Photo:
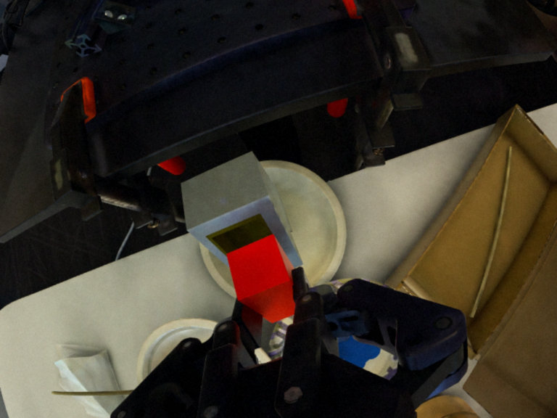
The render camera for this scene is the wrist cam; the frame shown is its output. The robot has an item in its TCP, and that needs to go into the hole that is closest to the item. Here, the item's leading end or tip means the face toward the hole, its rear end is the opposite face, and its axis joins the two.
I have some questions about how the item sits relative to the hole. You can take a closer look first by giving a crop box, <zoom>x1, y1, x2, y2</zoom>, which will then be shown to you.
<zoom>170, 210, 350, 390</zoom>
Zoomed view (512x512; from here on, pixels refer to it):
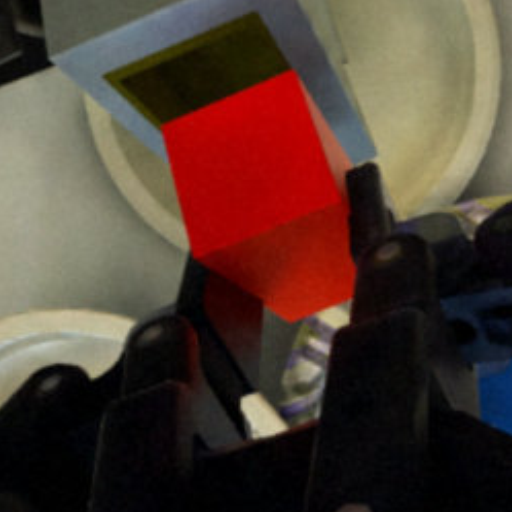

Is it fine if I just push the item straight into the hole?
Not yet. Tilt the item's rear end 3.3° farther from the camera, pivoting on its leading end. Shift the item 6 mm left and 2 mm farther from the camera. Then push it straight in.

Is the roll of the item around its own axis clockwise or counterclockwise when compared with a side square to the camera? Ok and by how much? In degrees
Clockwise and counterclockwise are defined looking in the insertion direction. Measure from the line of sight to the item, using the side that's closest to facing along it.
counterclockwise, 10.1°

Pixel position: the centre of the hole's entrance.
x=232, y=111

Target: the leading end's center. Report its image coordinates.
x=272, y=155

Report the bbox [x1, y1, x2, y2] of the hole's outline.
[117, 23, 323, 175]

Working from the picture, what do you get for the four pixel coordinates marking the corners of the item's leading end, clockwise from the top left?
x=159, y=124, x=293, y=67, x=360, y=177, x=257, y=220

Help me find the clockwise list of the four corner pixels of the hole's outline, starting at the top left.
x=117, y=80, x=253, y=23, x=323, y=134, x=217, y=175

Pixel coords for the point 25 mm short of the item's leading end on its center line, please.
x=305, y=254

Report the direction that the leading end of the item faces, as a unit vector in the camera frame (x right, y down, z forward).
[-0.30, -0.74, 0.61]

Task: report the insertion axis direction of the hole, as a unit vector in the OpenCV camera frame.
[-0.30, -0.77, 0.56]

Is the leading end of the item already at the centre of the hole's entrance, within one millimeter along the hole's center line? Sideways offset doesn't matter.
no

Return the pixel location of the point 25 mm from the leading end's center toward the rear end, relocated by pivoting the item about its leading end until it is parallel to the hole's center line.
x=305, y=257

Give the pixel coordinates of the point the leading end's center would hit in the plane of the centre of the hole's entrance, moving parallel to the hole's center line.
x=254, y=99
